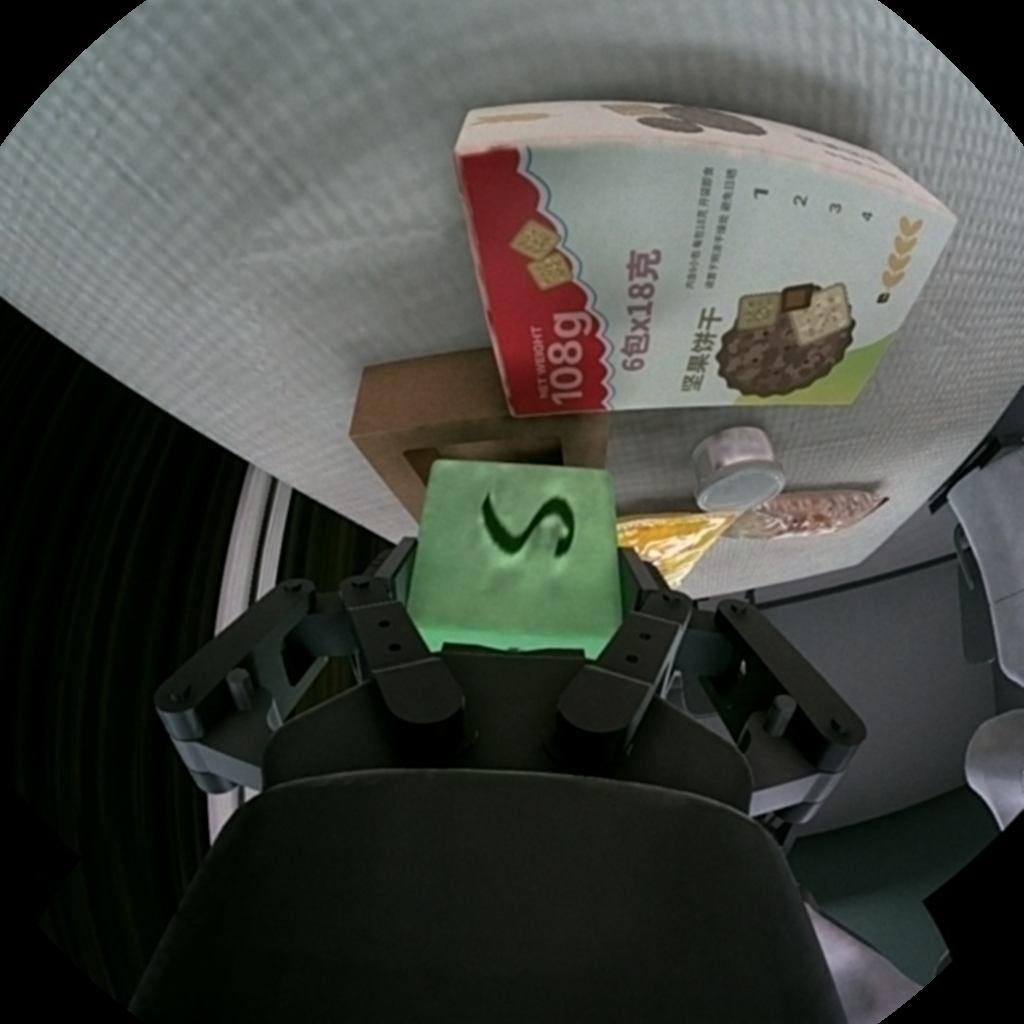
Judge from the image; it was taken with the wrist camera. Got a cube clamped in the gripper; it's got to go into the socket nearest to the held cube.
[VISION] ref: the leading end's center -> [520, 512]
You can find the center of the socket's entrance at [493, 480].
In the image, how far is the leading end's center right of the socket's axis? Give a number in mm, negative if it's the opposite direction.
+12.5
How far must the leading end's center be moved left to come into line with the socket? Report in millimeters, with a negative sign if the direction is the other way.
+12.5
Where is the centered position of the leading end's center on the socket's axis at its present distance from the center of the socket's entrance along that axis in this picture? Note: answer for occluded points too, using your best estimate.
[493, 525]
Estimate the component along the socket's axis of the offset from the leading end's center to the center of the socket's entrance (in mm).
24.8
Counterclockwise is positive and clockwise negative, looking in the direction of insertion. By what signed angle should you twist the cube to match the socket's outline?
+9°
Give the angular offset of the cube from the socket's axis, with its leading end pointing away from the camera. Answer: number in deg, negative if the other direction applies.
+10
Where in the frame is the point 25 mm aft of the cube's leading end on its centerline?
[518, 560]
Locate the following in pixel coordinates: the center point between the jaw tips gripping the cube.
[517, 566]
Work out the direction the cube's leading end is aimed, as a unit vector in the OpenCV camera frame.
[0.05, -0.82, 0.57]
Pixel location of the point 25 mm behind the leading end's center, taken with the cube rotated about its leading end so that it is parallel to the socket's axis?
[522, 564]
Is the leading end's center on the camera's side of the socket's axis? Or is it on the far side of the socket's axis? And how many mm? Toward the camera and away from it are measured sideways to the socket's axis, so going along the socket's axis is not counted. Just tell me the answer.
14.5 mm to the camera's side
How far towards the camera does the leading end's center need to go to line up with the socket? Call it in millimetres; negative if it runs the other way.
-14.5
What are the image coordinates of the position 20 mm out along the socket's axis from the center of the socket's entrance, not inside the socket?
[493, 516]
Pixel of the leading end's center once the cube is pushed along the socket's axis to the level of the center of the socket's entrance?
[518, 464]
